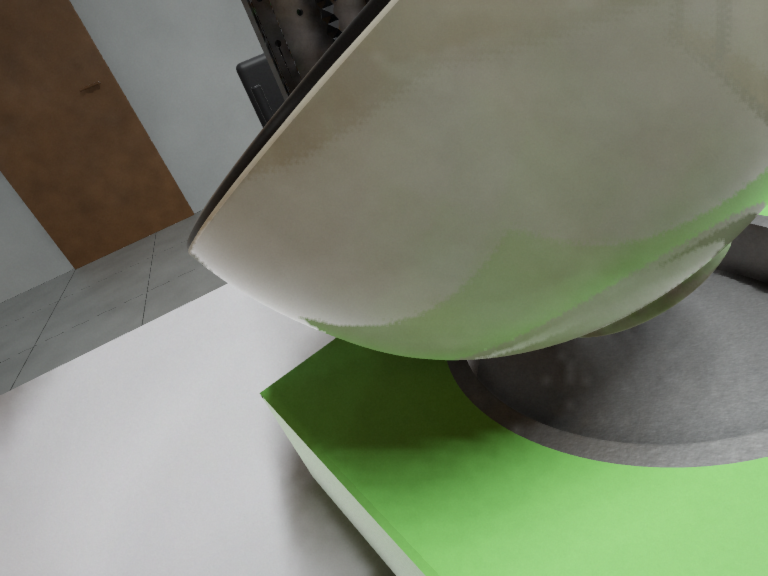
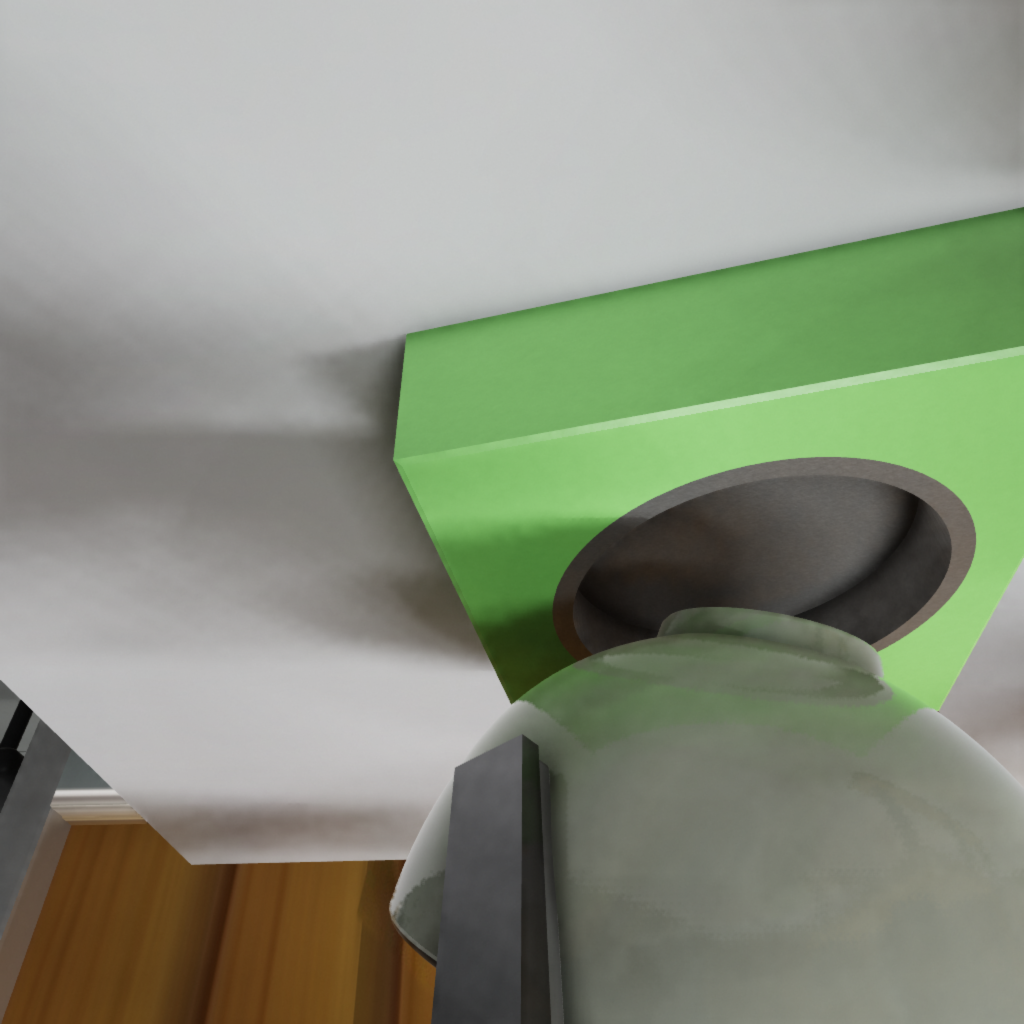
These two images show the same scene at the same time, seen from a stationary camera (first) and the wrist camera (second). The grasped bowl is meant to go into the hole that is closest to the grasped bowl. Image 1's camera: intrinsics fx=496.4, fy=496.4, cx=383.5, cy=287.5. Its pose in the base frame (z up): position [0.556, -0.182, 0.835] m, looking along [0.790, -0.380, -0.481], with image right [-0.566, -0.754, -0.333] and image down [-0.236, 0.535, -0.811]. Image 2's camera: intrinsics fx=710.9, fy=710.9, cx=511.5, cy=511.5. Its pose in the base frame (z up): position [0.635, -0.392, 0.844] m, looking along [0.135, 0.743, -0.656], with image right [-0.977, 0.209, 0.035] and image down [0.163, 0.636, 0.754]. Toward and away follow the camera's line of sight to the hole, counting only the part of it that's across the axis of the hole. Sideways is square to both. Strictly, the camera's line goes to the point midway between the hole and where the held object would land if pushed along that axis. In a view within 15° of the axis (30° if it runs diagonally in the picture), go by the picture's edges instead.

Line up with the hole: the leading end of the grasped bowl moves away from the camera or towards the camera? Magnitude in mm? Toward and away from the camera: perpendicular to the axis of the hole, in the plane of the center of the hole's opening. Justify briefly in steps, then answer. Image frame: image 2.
Image 2: leading end at (766, 641), hole at (754, 601)
Image 1: leading end at (628, 264), hole at (632, 302)
Let g be the gap along the axis, d the offset away from image 2's camera, and s the offset to the right in image 2
s ≈ 0.0 mm
In image 2 it looks 8.2 mm out along the axis: 0.86 g + 0.52 d = 8.2
In image 1 it looks 7.8 mm out along the axis: 0.8 g - 0.55 d - 0.23 s = 7.8
Solving: g = 9.6 mm, d = -0.2 mm
So: away, 0.2 mm

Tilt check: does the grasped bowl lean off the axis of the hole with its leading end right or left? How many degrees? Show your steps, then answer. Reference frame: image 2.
Leading end at (766, 641)
50 mm back along its center line: (728, 921)
If it were straight, that would be at (855, 930)
The difference has a component of 125.4 px left
At about 6.38 px/mm, that's 125.4 / 6.38 = 19.7 mm
Its back end leans asin(19.7 / 50) = 23° that way, so its leading end points right
So: right, 23 degrees

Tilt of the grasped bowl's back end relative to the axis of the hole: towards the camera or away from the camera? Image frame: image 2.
away
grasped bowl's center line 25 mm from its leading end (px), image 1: (555, 174)
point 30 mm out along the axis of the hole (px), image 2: (797, 741)
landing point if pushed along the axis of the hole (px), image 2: (754, 600)
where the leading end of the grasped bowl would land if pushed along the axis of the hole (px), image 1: (632, 302)
